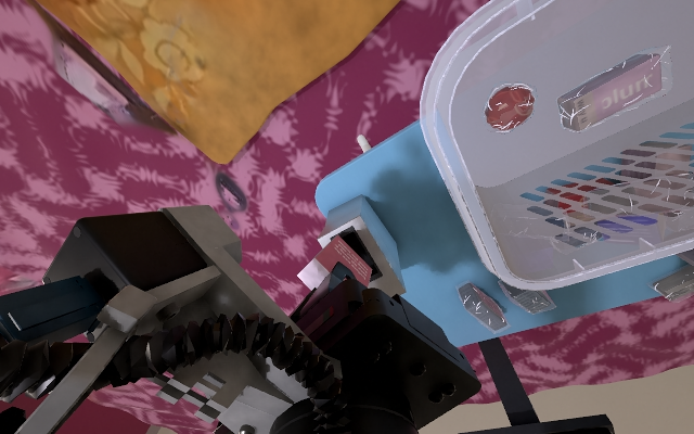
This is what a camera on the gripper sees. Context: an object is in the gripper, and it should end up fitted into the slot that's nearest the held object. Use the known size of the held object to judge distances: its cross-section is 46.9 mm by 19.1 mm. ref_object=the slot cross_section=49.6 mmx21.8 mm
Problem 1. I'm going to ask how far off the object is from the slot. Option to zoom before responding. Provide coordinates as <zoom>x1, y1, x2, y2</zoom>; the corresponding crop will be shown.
<zoom>300, 190, 420, 310</zoom>
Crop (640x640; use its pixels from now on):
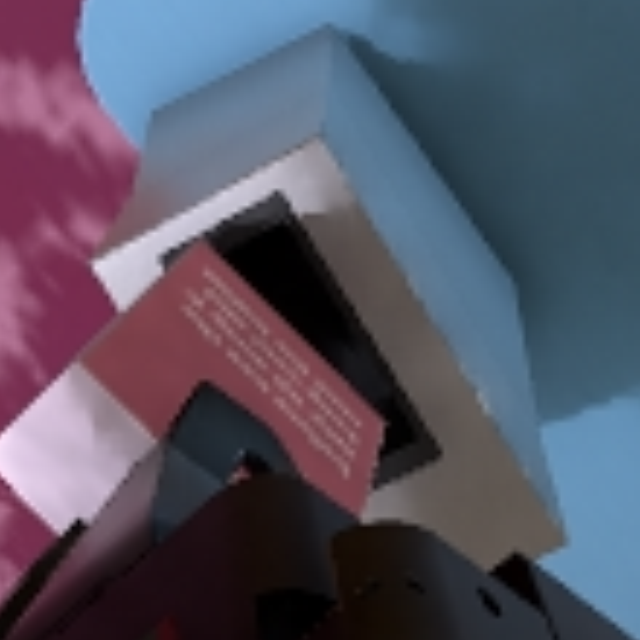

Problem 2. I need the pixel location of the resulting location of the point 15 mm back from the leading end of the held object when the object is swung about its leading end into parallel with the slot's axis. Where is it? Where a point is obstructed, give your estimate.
x=248, y=399

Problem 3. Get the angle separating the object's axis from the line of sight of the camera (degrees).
21.4 deg

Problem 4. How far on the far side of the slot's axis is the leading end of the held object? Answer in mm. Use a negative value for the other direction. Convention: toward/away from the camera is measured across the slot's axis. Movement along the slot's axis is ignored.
-1.2

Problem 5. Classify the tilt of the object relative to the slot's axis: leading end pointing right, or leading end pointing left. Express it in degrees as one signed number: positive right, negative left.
6.2

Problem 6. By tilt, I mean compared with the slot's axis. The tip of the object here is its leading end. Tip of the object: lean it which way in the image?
Left

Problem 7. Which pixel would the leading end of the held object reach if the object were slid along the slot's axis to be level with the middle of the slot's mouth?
x=260, y=344

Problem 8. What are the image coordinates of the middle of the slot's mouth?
x=302, y=357

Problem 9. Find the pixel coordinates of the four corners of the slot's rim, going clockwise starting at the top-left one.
x=182, y=275, x=284, y=219, x=419, y=439, x=319, y=488

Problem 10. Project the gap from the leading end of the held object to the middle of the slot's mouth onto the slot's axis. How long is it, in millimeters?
Hard to tell from this far: probably 0 to 13 mm. A closer look would settle it.

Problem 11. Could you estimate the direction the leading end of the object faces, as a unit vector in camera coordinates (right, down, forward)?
[0.19, -0.16, 0.97]

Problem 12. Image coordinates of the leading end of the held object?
x=256, y=363

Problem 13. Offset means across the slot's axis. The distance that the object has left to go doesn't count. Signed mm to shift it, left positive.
-8.1 mm

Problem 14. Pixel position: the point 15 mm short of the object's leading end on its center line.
x=240, y=392

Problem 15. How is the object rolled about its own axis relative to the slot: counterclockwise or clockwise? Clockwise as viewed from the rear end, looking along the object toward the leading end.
Counterclockwise

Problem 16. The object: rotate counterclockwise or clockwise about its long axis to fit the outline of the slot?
Clockwise

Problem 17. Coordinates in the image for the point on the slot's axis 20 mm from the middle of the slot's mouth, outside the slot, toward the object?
x=296, y=403
